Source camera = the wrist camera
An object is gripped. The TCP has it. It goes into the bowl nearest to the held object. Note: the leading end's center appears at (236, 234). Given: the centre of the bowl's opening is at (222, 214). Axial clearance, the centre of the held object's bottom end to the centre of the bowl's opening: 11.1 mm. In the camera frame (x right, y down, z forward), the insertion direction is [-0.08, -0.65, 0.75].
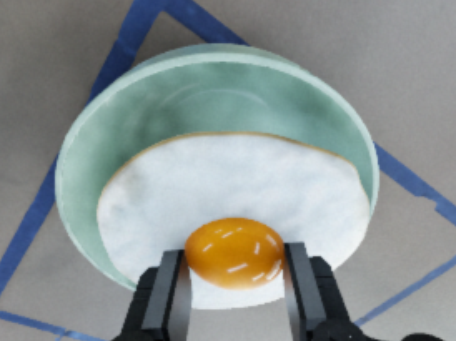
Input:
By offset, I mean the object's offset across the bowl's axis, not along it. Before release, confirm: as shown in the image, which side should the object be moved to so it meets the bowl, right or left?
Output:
Left
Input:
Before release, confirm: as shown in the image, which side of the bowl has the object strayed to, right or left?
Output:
Right
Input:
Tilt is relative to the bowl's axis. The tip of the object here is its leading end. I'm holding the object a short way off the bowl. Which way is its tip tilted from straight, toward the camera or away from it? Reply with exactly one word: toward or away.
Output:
toward
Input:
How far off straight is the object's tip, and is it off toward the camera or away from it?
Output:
7°, toward the camera
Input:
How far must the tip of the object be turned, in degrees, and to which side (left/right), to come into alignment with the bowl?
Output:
2 degrees, left
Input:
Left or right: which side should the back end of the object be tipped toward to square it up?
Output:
Right
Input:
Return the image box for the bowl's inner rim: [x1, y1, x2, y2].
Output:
[62, 63, 372, 305]
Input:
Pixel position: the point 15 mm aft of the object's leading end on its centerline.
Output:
(238, 269)
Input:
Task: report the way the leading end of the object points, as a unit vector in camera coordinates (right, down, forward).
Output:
[-0.05, -0.74, 0.67]
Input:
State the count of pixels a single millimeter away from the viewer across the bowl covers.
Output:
2.0
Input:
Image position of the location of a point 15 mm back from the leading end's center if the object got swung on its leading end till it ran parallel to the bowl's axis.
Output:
(239, 265)
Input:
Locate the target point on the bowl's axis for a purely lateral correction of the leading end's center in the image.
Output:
(223, 234)
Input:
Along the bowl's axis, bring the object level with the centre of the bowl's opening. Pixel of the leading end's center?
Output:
(234, 214)
